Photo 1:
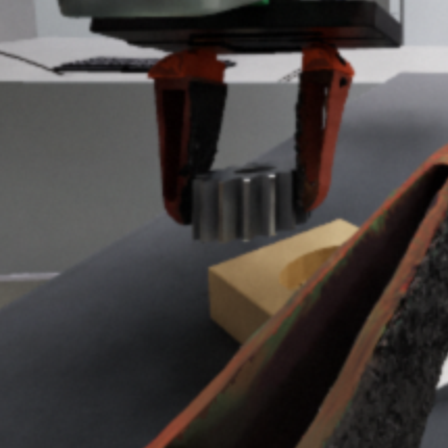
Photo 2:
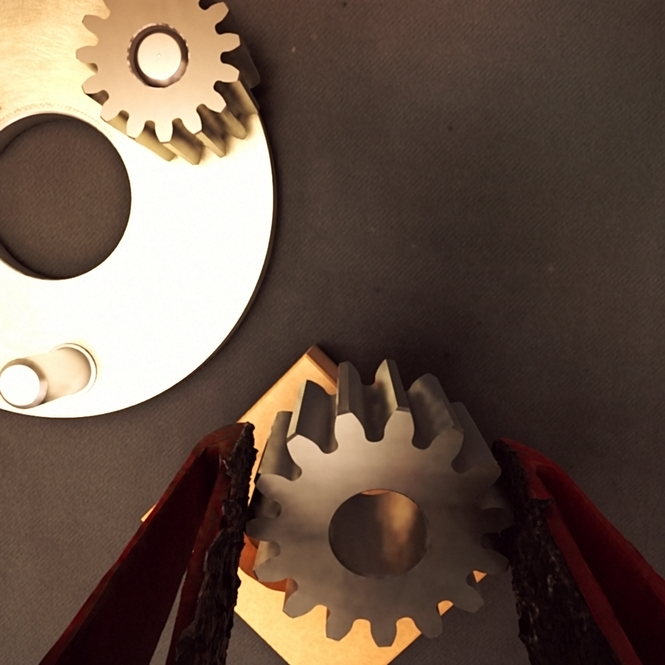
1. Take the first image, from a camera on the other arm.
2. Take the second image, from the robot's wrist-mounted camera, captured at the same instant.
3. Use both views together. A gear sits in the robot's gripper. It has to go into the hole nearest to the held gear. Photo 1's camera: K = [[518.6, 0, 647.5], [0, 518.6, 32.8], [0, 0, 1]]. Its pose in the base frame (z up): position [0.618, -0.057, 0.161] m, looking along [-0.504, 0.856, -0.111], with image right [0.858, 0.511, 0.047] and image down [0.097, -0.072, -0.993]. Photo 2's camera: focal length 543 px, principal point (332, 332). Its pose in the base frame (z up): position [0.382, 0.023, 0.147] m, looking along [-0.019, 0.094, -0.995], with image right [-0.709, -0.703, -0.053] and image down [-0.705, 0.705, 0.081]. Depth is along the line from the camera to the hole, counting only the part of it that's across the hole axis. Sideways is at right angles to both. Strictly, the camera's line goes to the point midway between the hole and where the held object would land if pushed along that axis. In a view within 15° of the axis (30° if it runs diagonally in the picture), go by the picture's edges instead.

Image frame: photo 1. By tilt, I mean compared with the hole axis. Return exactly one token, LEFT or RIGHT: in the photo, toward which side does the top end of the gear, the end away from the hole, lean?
RIGHT
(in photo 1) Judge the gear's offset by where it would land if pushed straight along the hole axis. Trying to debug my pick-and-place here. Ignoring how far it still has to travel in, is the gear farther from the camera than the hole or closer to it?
Closer
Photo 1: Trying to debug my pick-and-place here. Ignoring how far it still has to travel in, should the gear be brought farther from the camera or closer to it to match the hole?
Farther
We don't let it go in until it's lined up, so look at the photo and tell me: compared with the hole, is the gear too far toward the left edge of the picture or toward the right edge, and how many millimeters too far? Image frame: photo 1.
Toward the left edge, 29.0 mm
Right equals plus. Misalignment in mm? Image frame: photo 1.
-29.0 mm
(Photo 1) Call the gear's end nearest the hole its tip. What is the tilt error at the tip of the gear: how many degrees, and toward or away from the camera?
9° toward the camera
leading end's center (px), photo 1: (254, 226)
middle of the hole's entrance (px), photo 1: (329, 265)
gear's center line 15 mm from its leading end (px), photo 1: (255, 192)
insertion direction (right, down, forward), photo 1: [-0.05, 0.99, 0.11]
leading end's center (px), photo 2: (371, 459)
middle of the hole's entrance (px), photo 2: (296, 519)
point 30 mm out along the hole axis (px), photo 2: (280, 577)
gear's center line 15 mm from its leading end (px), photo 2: (375, 499)
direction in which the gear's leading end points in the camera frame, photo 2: [0.02, -0.24, 0.97]
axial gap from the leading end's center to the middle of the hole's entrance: 38.0 mm
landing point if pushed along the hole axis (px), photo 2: (369, 415)
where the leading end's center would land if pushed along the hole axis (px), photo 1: (257, 305)
